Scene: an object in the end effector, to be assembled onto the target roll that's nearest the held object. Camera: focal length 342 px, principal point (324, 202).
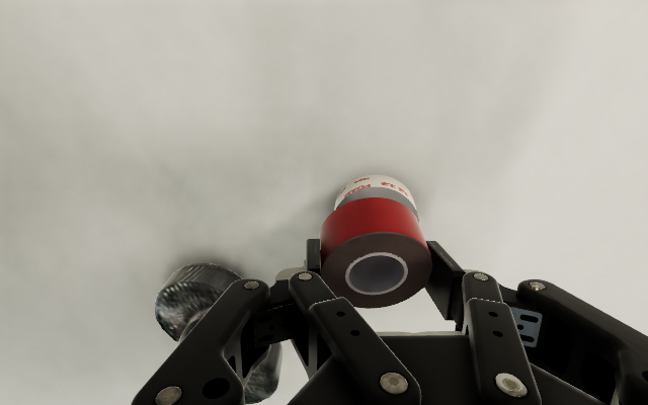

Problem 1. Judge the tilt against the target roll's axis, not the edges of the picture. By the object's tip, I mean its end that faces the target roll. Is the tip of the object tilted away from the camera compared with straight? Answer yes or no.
no
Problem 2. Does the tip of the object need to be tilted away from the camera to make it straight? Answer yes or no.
yes
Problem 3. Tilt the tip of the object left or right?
Right
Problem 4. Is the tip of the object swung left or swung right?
It's swung left.
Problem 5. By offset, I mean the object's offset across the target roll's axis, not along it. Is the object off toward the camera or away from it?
away
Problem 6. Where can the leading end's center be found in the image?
(369, 237)
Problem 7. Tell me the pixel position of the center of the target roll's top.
(375, 225)
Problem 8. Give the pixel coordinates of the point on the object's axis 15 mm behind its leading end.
(373, 258)
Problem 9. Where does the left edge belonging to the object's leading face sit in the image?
(318, 242)
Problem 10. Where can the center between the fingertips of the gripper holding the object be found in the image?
(370, 254)
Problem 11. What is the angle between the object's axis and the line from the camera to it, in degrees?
44
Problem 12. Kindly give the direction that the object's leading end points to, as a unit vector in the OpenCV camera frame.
[-0.04, -0.60, 0.80]
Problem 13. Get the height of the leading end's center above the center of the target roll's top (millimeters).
6.1
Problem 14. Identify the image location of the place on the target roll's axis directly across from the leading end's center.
(375, 231)
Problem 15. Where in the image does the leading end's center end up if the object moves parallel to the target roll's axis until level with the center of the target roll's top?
(369, 231)
